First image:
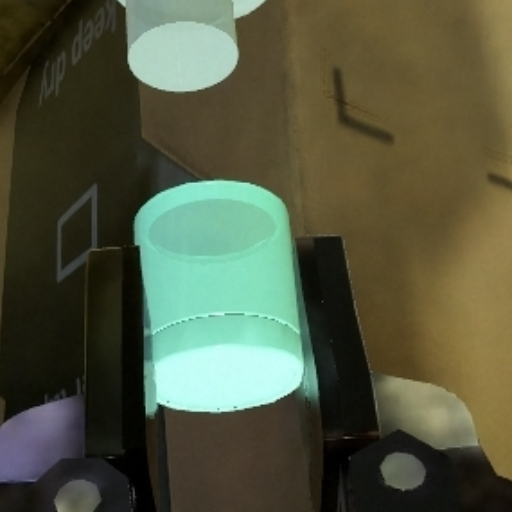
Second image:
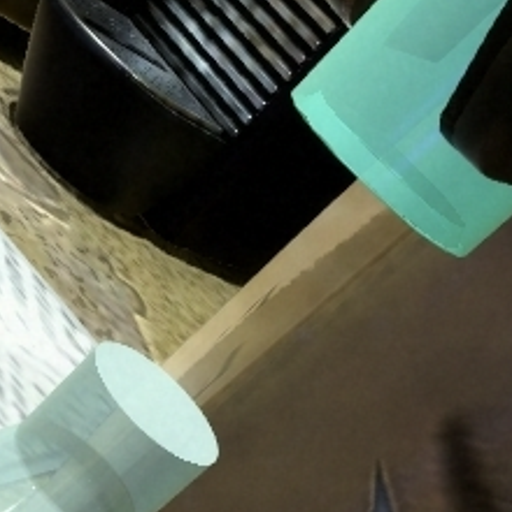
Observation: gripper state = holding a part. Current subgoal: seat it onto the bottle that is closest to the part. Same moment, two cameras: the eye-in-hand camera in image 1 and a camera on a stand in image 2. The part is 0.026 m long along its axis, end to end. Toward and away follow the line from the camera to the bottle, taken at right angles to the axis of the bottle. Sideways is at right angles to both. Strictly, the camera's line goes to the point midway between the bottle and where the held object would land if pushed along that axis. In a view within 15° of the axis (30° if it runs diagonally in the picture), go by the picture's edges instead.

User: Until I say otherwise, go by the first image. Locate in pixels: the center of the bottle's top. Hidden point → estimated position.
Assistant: (183,58)

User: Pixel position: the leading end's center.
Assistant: (211,220)

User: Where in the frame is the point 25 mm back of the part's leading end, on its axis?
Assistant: (223,378)

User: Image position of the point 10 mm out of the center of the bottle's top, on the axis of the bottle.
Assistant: (187,108)

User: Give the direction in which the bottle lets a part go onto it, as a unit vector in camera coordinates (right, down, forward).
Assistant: [-0.09, -0.86, 0.51]

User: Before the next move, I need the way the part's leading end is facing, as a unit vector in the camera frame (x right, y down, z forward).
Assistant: [-0.09, -0.85, 0.51]

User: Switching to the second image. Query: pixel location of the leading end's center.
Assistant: (375,175)

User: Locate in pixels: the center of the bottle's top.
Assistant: (157,401)

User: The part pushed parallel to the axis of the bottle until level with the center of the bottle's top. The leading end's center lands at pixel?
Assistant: (154,389)

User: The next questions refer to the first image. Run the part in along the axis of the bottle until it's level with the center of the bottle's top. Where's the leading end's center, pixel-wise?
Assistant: (198,58)

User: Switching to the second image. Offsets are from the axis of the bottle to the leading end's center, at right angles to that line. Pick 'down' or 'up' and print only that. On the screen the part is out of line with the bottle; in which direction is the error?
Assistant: up

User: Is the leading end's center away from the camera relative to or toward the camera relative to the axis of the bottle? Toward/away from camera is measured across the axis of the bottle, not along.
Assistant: Away
